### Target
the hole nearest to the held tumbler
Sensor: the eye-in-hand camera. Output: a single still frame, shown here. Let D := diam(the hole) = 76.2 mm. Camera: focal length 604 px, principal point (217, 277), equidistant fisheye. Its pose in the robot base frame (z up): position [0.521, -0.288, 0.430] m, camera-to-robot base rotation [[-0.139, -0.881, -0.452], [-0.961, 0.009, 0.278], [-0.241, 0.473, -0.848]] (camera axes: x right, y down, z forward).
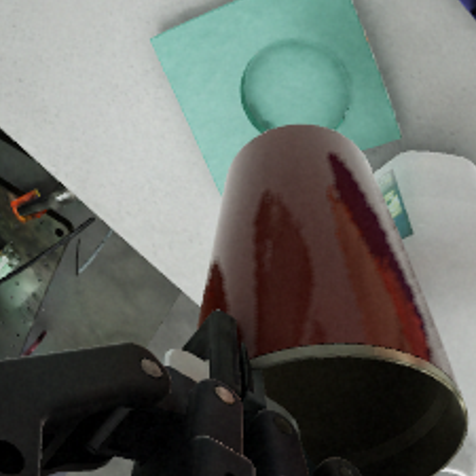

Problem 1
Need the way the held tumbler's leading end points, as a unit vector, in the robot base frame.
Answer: [0.24, 0.16, -0.96]
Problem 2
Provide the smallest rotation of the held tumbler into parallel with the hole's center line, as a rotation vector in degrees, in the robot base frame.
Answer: [-9, 14, 0]
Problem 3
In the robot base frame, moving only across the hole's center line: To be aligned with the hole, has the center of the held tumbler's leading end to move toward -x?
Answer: no
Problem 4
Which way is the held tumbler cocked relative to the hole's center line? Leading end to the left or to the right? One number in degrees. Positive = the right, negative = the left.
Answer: -11.0
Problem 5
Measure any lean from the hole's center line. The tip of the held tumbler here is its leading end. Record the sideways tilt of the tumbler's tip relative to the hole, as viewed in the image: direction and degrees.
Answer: Left, 11.0°
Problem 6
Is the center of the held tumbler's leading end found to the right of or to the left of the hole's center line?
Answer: right
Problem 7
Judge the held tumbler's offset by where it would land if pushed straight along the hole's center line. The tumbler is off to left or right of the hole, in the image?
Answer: Right
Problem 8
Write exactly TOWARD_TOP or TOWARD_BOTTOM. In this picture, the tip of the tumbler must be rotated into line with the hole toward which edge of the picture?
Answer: TOWARD_BOTTOM
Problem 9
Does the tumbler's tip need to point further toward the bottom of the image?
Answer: Yes
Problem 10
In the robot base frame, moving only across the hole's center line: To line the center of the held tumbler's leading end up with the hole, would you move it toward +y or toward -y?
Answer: +y
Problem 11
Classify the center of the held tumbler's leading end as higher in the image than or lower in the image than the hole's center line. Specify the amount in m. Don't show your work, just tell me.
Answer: 0.015 m lower
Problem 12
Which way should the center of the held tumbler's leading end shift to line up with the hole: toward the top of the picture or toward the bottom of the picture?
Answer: up
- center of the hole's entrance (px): (294, 93)
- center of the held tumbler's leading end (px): (299, 187)
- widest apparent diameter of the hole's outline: 111 px
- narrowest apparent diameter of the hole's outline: 106 px
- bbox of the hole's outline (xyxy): [240, 38, 350, 146]
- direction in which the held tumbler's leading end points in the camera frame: [0.05, -0.66, 0.75]
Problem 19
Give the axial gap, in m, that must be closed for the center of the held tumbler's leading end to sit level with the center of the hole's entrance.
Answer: Hard to tell from nearly end-on: roughly 0.120 to 0.163 m. A look from the side would settle it.
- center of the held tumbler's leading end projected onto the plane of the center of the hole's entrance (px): (323, 116)
